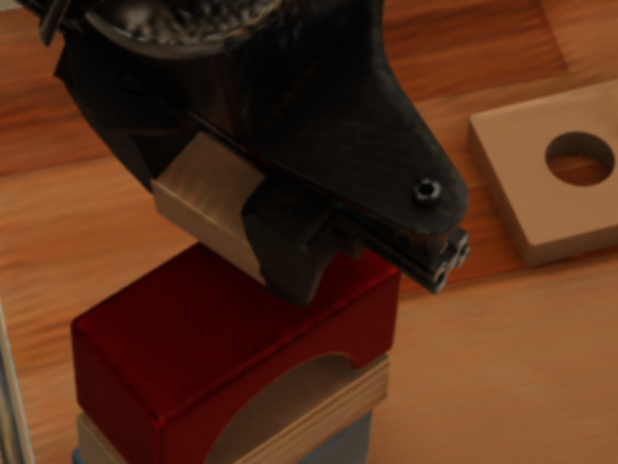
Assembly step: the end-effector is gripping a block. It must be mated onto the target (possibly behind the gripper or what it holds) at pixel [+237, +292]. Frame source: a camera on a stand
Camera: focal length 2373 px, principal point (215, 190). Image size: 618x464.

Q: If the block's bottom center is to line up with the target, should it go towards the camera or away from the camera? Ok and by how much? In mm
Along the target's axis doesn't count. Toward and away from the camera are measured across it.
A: 18.3 mm towards
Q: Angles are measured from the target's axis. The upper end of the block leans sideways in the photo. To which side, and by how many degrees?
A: Left, 3°
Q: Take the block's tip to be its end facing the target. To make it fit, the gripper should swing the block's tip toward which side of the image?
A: Left
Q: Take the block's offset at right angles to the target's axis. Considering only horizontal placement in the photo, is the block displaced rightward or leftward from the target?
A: It's displaced rightward.
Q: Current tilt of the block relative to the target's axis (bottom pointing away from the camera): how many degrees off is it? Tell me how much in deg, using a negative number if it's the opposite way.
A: 11
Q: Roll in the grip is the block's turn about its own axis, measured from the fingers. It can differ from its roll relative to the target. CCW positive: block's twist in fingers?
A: +2°
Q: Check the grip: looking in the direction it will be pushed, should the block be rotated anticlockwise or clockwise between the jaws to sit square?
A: It should be rotated clockwise between the jaws.
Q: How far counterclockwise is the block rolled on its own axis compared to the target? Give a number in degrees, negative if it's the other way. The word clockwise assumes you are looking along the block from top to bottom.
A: 14
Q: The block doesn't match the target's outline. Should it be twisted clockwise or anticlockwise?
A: clockwise
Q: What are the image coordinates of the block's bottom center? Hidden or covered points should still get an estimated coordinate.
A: (258, 195)
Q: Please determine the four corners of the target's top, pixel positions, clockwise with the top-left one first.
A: (65, 319), (309, 169), (406, 265), (159, 426)
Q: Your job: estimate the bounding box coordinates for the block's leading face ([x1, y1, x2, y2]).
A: [153, 103, 363, 291]
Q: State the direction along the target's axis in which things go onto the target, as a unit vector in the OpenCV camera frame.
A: [0.00, 0.61, 0.80]
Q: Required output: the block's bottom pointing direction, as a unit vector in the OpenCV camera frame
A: [0.06, 0.45, 0.89]
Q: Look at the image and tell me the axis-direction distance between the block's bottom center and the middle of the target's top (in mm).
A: 7.5
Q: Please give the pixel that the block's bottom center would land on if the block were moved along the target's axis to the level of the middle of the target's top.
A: (257, 218)
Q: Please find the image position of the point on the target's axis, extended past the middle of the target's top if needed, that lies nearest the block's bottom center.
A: (237, 270)
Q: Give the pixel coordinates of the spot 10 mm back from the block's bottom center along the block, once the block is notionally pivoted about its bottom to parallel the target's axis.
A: (259, 164)
